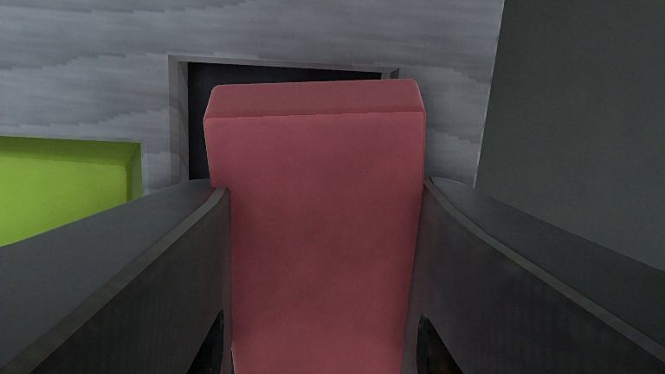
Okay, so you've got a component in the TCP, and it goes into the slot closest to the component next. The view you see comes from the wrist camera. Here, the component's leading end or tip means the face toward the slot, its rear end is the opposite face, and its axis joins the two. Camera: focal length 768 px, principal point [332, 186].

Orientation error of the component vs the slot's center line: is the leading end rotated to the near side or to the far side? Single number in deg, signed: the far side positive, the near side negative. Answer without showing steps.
-6
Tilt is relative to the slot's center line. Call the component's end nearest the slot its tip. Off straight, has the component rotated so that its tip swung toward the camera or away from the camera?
Toward the camera
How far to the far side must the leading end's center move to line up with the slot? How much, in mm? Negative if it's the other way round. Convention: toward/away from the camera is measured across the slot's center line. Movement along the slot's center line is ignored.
2.0
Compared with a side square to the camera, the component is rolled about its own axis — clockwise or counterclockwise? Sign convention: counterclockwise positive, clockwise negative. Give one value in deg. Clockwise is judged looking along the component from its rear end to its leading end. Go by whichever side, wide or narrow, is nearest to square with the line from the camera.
2
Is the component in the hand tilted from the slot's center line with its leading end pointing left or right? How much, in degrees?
1° right
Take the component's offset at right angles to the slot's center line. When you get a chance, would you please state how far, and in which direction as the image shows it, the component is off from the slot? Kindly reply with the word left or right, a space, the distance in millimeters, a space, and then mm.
right 5.1 mm
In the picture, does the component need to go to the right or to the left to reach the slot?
It needs to go to the left.
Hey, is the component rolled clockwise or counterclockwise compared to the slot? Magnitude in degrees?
6° counterclockwise
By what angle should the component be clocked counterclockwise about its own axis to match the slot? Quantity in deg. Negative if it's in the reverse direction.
-6
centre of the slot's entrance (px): [276, 266]
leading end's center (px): [322, 267]
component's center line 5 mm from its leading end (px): [322, 296]
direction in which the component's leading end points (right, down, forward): [-0.02, -0.51, 0.86]
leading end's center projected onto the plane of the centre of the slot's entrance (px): [321, 251]
